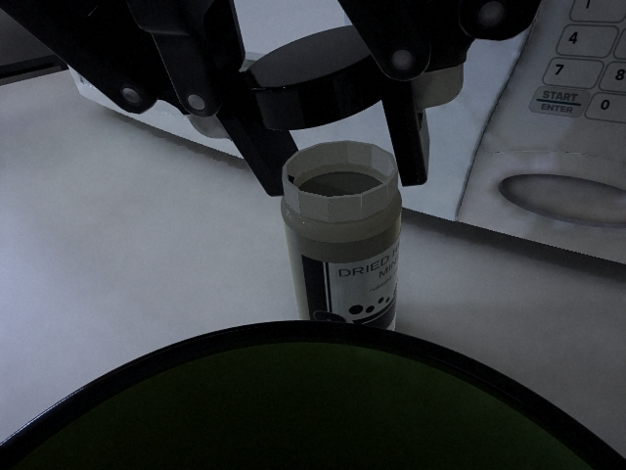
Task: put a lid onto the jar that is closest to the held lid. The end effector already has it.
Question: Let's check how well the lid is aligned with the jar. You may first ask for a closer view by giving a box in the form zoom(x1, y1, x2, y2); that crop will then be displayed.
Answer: zoom(240, 0, 510, 270)
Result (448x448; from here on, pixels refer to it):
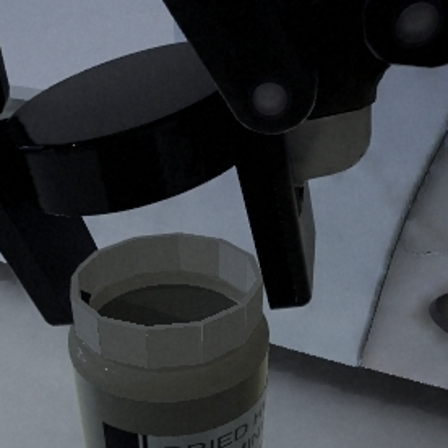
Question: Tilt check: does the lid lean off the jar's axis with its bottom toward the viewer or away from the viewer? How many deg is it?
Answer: 1° away
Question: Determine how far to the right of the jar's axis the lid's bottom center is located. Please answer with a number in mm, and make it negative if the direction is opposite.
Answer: -3
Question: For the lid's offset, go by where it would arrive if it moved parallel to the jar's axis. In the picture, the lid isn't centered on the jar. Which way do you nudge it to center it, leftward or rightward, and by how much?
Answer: Rightward, 3 mm
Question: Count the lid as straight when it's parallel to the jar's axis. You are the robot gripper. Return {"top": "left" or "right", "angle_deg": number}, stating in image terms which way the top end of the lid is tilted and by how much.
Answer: {"top": "left", "angle_deg": 12}
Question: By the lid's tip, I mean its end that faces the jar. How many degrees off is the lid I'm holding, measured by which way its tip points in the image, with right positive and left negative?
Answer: 12°
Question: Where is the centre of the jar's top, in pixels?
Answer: (164, 276)
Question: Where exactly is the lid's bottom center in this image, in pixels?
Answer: (141, 154)
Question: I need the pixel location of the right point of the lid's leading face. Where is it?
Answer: (265, 119)
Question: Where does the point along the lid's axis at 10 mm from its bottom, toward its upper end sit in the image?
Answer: (126, 98)
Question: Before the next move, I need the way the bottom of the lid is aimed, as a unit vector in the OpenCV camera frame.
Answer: [0.28, 0.75, 0.60]
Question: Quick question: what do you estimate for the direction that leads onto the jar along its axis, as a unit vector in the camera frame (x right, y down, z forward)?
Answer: [0.08, 0.78, 0.62]
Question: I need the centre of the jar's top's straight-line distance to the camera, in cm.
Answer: 14.0 cm
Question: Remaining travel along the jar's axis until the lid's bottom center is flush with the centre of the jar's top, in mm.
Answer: 24 mm
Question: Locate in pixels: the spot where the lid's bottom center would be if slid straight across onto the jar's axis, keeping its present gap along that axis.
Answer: (158, 155)
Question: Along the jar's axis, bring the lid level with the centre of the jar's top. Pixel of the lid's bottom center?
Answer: (149, 273)
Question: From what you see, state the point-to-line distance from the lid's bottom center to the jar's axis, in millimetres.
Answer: 3
